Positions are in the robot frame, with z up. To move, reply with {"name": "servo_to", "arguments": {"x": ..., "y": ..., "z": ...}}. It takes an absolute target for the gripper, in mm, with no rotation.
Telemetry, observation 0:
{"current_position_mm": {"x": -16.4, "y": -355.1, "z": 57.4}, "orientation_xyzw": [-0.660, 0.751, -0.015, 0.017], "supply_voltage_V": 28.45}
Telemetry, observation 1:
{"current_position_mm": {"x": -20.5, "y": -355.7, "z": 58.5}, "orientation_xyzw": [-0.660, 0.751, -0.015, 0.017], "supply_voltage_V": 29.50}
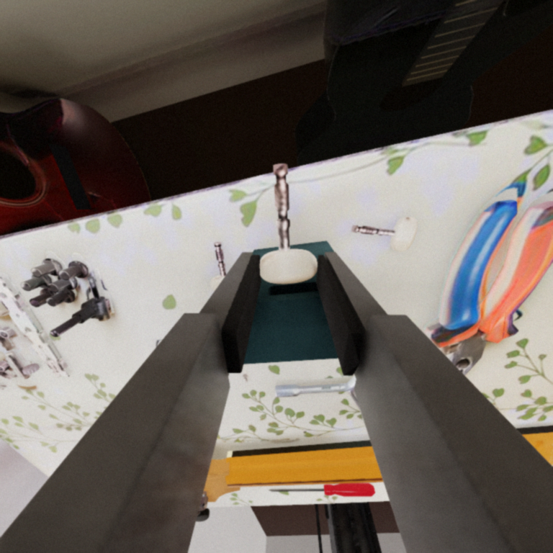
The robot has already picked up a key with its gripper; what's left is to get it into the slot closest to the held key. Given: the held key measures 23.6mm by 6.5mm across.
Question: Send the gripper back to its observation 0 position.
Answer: {"name": "servo_to", "arguments": {"x": -16.4, "y": -355.1, "z": 57.4}}
